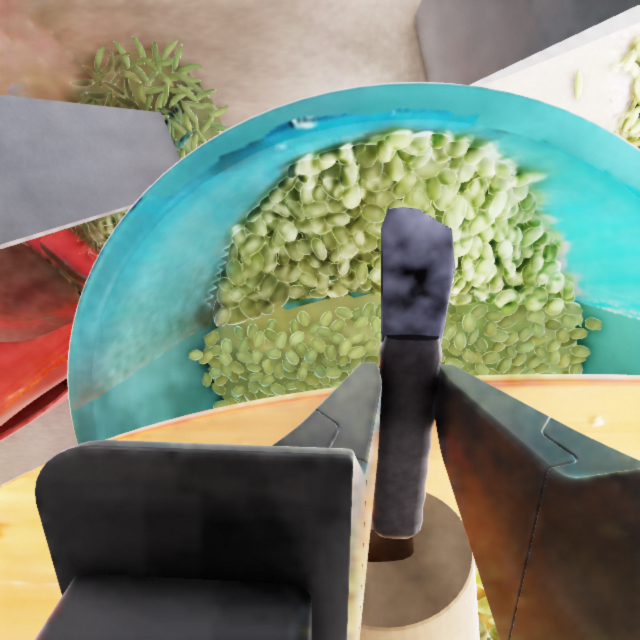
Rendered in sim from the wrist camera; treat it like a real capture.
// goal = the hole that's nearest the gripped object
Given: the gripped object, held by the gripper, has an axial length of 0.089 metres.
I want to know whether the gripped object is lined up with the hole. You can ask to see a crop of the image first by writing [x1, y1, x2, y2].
[210, 330, 510, 630]
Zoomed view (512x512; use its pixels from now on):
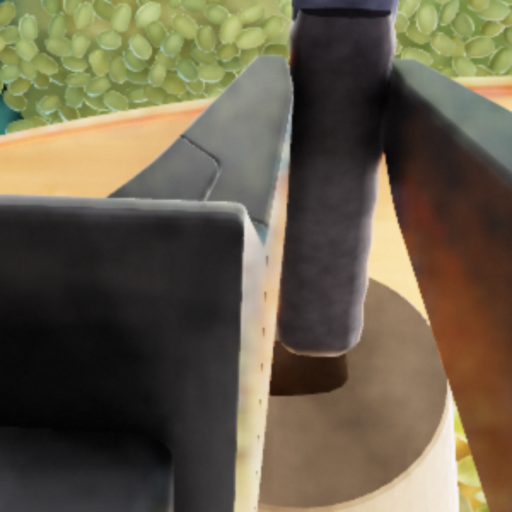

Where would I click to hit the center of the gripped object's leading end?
(314, 345)

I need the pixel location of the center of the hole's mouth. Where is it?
(298, 365)

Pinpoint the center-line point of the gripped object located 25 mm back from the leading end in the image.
(326, 223)

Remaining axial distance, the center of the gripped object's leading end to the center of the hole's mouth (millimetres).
7.3 mm

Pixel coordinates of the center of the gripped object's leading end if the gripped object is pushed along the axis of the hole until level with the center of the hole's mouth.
(319, 378)

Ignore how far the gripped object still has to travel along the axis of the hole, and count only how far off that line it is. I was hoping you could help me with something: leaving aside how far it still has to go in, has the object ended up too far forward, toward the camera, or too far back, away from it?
forward

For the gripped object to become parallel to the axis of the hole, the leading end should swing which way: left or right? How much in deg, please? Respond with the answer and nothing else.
10° right

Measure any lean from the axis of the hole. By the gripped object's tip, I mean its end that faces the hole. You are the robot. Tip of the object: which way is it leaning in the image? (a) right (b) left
b

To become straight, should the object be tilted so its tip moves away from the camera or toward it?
It should be tilted so its tip moves toward the camera.

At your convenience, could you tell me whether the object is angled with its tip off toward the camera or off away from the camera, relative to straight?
Away
